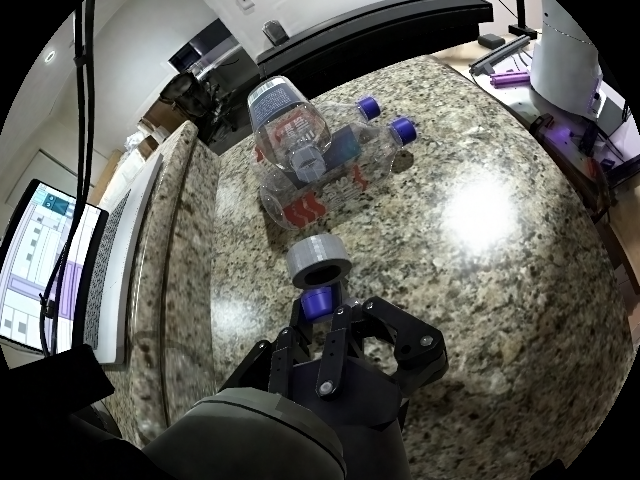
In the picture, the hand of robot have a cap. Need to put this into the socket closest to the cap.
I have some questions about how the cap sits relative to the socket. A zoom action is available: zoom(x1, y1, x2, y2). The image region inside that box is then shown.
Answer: zoom(270, 220, 380, 330)
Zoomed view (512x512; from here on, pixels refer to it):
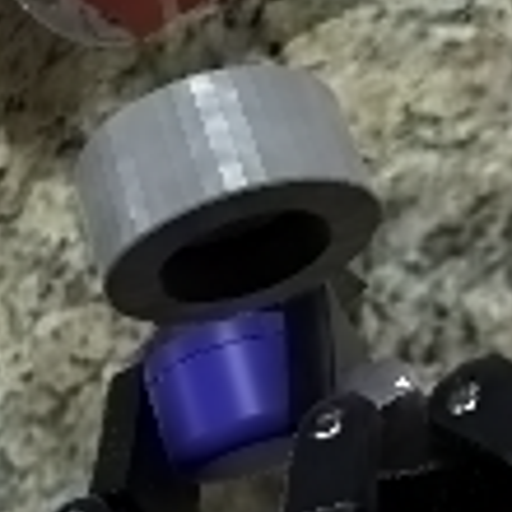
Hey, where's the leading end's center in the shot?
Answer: [224, 350]
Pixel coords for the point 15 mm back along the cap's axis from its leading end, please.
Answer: [249, 428]
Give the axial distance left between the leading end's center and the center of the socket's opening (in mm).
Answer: 12.5
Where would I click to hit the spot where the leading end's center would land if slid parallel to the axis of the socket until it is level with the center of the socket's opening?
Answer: [204, 287]
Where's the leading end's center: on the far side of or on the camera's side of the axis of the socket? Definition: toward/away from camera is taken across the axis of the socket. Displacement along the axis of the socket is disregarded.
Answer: far side
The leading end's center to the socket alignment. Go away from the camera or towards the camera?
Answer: towards
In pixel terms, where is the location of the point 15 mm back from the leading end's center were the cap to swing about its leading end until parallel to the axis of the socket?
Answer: [249, 428]
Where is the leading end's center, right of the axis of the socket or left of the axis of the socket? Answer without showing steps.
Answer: left
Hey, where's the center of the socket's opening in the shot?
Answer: [245, 259]
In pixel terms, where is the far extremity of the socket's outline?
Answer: [254, 292]
